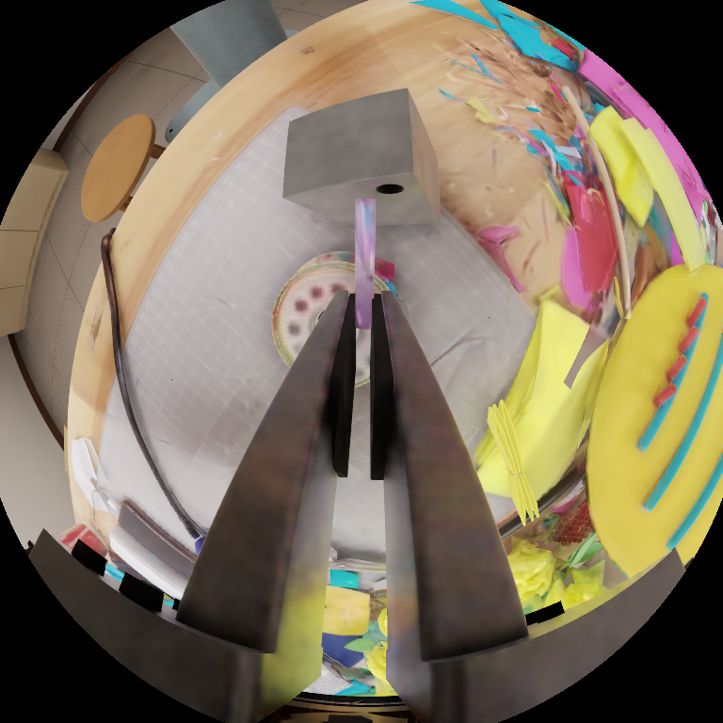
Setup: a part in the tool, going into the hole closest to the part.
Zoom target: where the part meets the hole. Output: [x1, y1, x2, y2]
[290, 150, 450, 310]
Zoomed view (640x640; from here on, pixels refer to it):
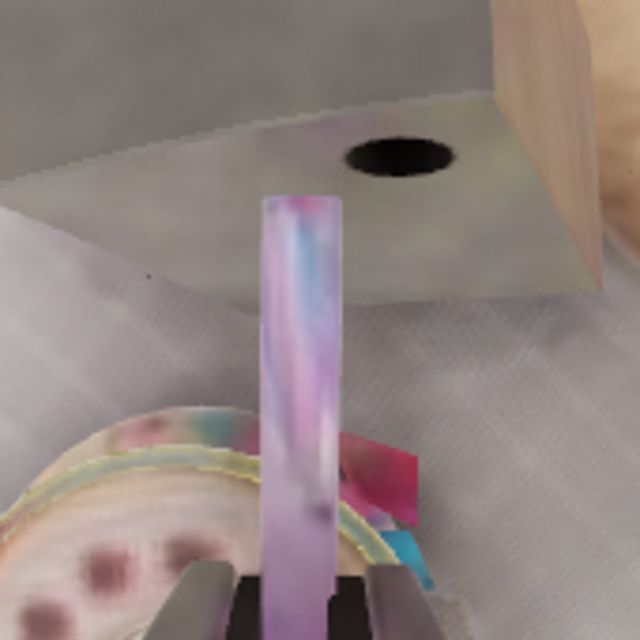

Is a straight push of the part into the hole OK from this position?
No. Swing the part's tail end 14° closer to the camera, pivoting on its leading end. Shift the part 7 mm right and 3 mm farther from the camera. Then push it straight in.
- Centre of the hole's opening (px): (399, 158)
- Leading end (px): (302, 197)
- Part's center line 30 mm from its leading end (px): (298, 581)
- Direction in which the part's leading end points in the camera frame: [0.01, -0.88, -0.47]

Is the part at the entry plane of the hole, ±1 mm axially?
No
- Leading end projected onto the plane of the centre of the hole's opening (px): (302, 145)
